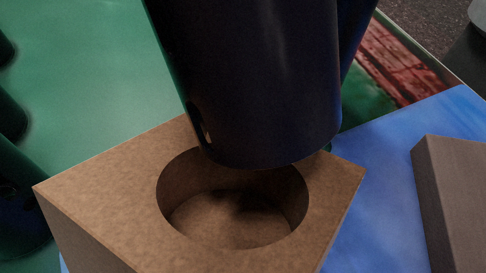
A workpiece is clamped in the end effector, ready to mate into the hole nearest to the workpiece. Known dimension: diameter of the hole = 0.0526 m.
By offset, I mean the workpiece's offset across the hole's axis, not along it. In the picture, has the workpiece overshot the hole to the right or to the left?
It has overshot to the right.
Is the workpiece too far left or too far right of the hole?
right
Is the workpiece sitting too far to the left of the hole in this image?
No
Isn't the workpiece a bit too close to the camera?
No
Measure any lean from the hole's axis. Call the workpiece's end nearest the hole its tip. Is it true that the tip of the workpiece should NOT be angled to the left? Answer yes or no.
no
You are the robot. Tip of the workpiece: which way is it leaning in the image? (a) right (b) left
a
